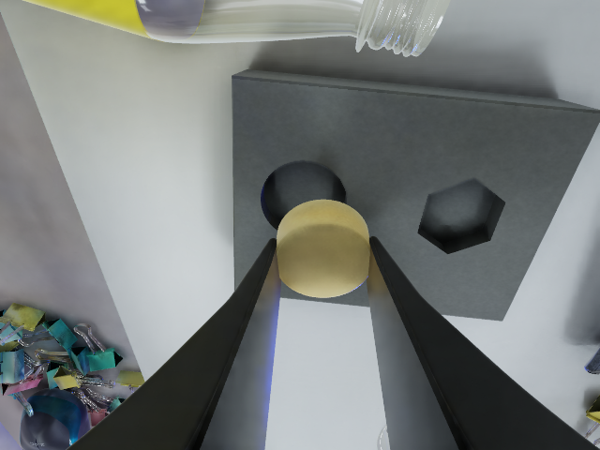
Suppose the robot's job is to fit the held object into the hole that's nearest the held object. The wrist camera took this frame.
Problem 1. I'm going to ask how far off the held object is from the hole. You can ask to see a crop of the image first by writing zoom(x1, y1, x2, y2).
zoom(220, 120, 430, 330)
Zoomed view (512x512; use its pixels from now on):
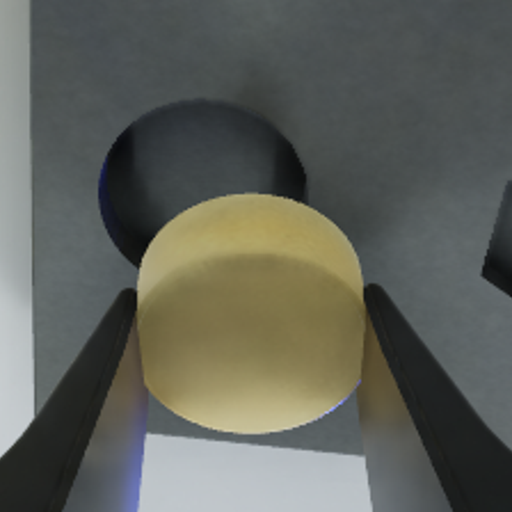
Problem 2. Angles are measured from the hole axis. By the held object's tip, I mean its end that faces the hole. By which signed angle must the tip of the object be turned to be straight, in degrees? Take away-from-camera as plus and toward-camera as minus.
+7°
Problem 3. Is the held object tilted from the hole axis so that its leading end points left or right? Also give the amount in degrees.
left, 2 degrees
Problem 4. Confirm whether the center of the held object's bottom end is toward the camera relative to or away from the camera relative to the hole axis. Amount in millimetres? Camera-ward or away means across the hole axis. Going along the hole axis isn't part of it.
away, 6 mm
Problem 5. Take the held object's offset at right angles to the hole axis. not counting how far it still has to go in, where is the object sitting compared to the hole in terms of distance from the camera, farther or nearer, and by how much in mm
farther, 6 mm
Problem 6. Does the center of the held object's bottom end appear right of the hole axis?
yes
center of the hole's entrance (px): [202, 200]
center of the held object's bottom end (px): [249, 287]
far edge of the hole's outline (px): [197, 290]
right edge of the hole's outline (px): [307, 207]
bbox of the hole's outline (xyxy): [98, 99, 307, 290]
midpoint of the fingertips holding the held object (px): [241, 301]
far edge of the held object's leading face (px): [241, 369]
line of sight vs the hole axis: 25 degrees
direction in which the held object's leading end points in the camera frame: [0.04, -0.58, 0.82]
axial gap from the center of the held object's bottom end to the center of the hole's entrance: 17 mm
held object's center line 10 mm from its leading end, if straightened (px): [248, 325]
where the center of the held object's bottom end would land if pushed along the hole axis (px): [249, 235]
